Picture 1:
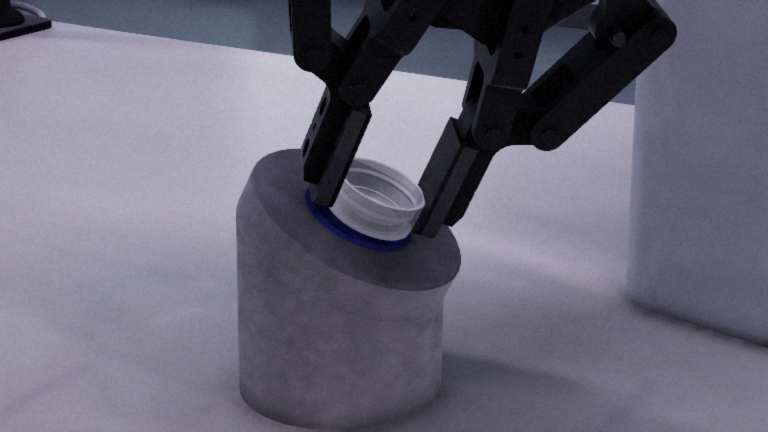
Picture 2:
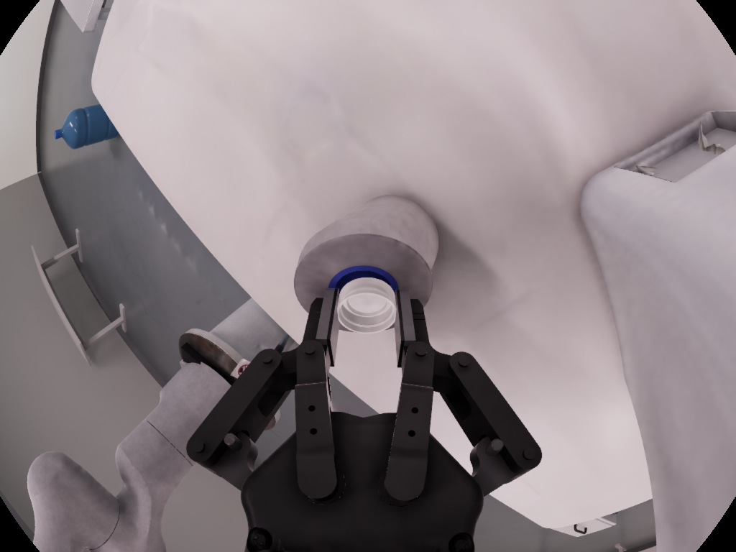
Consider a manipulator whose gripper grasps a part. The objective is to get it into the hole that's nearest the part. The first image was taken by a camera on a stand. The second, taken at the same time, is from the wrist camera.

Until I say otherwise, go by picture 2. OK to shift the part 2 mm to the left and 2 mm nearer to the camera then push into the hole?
No. Swing the part's rear end 3 degrees further from the camera, pivoting on its leading end. Then make that move, and guide it straight in.
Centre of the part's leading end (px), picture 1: (367, 214)
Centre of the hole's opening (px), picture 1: (358, 215)
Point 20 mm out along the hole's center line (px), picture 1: (382, 168)
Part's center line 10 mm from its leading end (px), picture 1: (378, 190)
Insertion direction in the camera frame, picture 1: [-0.41, 0.79, 0.46]
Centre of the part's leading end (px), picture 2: (367, 297)
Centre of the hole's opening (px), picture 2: (363, 292)
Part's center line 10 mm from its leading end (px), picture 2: (367, 310)
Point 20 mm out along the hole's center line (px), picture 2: (363, 320)
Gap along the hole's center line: 2 mm
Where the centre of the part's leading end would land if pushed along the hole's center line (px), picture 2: (367, 294)
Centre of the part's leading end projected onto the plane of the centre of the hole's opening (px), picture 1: (364, 220)
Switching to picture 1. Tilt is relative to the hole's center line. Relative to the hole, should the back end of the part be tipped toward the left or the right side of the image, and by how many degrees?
Toward the right side, 2 degrees
